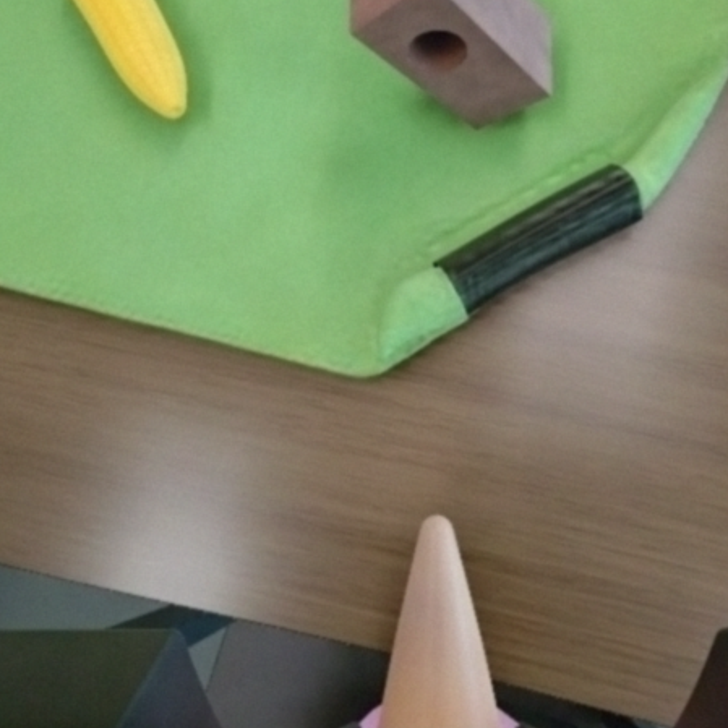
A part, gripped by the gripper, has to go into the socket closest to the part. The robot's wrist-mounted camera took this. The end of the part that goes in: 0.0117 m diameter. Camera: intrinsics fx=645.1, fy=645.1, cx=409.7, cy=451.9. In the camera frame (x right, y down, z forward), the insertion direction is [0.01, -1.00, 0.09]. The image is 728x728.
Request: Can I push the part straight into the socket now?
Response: Not yet. Swing the part's rear end 23 deg nearer to the camera, pivoting on its leading end. Shift the part 0.7 mm to the left and 0.6 mm further from the camera. Then guide it straight in.
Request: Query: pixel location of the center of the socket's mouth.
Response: (437, 52)
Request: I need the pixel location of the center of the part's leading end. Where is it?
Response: (436, 516)
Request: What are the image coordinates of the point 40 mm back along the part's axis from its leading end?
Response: (437, 691)
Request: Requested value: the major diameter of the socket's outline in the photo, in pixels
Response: 60 px
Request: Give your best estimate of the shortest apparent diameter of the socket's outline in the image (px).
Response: 42 px
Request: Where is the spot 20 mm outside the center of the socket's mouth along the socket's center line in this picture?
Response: (436, 145)
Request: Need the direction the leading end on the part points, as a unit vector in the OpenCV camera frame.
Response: [-0.02, -0.95, -0.31]
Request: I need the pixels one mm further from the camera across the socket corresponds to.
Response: 3.4
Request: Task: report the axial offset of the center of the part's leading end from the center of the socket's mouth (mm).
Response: 95.1 mm
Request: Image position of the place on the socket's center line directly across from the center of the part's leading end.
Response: (432, 516)
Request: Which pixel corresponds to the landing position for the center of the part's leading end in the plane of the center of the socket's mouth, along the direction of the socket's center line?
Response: (440, 50)
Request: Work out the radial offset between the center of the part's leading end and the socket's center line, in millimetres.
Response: 0.9 mm
